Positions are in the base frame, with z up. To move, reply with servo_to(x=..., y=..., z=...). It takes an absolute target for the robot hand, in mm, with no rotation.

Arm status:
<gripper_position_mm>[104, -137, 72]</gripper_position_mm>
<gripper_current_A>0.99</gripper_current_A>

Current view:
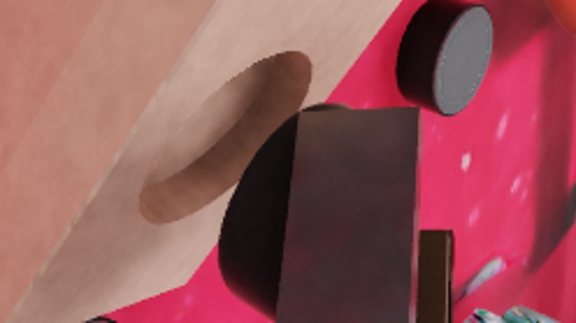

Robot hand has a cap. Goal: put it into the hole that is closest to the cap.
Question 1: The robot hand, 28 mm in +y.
servo_to(x=104, y=-109, z=72)
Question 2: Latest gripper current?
0.99 A
